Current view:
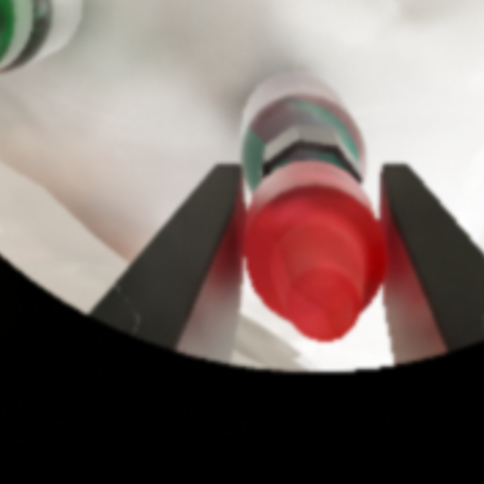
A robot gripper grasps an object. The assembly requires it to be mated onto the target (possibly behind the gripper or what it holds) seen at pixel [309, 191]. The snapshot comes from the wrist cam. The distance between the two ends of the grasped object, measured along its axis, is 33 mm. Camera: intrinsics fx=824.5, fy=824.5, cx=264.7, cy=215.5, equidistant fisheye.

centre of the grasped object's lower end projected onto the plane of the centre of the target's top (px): (310, 222)
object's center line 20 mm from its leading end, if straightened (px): (315, 272)
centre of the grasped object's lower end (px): (311, 226)
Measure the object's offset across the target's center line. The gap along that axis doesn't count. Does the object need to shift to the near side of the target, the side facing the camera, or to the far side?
near
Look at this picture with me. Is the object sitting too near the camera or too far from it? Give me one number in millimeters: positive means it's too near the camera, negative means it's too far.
-5.1 mm
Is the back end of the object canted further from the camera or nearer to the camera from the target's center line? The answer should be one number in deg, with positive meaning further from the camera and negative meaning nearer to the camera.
-1
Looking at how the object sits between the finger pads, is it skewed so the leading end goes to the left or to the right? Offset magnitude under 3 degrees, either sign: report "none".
none
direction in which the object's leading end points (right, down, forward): [0.04, -0.28, 0.96]
